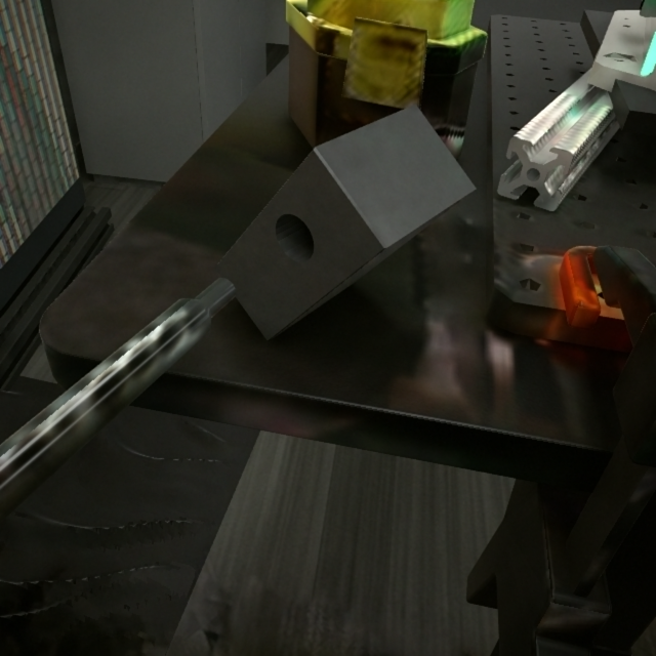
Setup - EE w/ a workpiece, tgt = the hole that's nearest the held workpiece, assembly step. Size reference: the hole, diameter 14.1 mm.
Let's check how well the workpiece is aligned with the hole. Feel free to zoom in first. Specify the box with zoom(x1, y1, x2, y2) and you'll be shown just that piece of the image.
zoom(50, 140, 330, 420)
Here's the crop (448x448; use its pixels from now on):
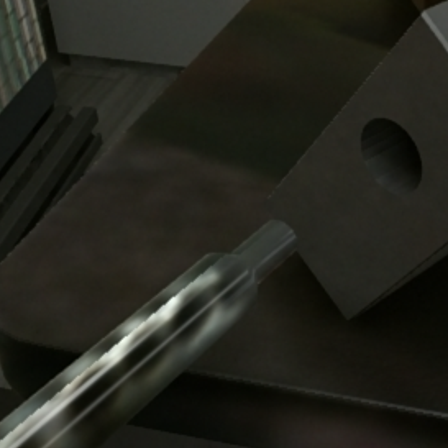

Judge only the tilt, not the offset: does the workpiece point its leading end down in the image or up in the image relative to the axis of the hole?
up

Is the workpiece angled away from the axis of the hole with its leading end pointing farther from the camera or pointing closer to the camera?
farther

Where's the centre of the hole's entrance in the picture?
(390, 156)

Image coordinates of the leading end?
(281, 236)

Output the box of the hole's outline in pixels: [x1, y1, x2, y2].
[360, 117, 422, 194]

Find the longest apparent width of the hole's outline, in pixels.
84 px

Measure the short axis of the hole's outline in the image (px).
53 px

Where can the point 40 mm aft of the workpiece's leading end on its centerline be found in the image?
(94, 397)

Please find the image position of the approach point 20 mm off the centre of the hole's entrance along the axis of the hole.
(307, 202)

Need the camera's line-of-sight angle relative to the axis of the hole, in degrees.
49°

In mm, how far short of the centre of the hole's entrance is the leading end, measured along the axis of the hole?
28.4 mm

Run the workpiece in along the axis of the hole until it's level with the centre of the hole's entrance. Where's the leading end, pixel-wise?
(403, 167)

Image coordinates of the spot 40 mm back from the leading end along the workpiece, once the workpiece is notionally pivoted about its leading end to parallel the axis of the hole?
(51, 367)
